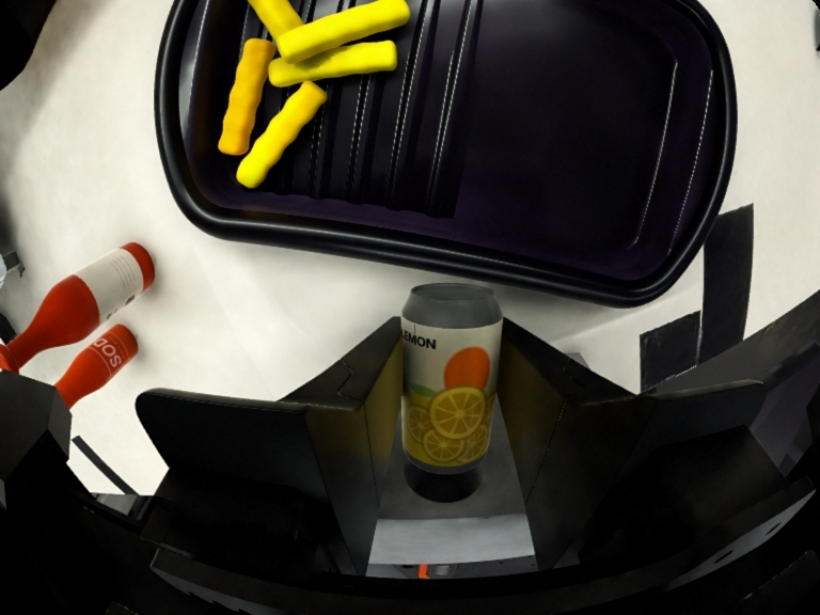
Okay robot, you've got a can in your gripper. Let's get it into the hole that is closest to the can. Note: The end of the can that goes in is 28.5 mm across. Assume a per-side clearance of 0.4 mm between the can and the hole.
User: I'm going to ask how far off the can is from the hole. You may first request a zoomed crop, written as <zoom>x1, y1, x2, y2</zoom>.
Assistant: <zoom>270, 180, 670, 580</zoom>
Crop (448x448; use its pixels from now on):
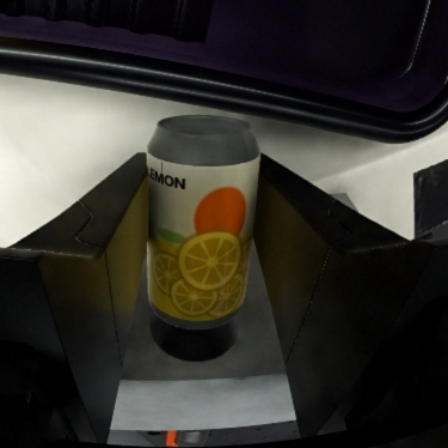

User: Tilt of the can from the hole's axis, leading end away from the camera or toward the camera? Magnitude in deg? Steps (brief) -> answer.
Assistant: Leading end at x=195, y=300
50 mm back along its center line: x=203, y=134
If it were straight, that would be at x=210, y=150
The difference has a component of 20.8 px away from the camera
At about 1.95 px/mm, that's 20.8 / 1.95 = 10.7 mm
Its tail end leans asin(10.7 / 50) = 12° that way, so its leading end points toward the camera
Answer: Toward, 12°

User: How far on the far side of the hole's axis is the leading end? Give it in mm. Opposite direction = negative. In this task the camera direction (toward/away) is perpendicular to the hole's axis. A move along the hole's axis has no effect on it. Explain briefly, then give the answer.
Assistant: Leading end at x=195, y=300, hole at x=194, y=323
Gap along the axis ≈ 14.5 mm
Pushed straight in, it lands at x=192, y=328
Its miss has a component of 4.5 px toward the camera
Scale that way ≈ 2.43 px/mm
Offset = 4.5 / 2.43 = 1.9 mm
Answer: -1.9

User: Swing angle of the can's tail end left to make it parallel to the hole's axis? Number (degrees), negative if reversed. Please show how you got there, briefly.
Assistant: Leading end at x=195, y=300
50 mm back along its center line: x=203, y=134
If it were straight, that would be at x=210, y=150
The difference has a component of 8.3 px left
At about 4.28 px/mm, that's 8.3 / 4.28 = 1.9 mm
Its tail end leans asin(1.9 / 50) = 2° that way, so its leading end points right
Answer: -2

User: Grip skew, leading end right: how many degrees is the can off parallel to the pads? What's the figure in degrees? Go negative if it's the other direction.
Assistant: 0

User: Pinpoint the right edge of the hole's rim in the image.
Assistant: x=239, y=327

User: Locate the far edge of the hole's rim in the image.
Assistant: x=198, y=291

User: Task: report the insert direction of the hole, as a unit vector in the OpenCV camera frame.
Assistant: [0.00, 0.89, 0.46]

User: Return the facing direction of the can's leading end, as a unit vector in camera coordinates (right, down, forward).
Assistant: [0.00, 0.97, 0.25]

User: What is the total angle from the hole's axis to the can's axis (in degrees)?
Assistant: 13°
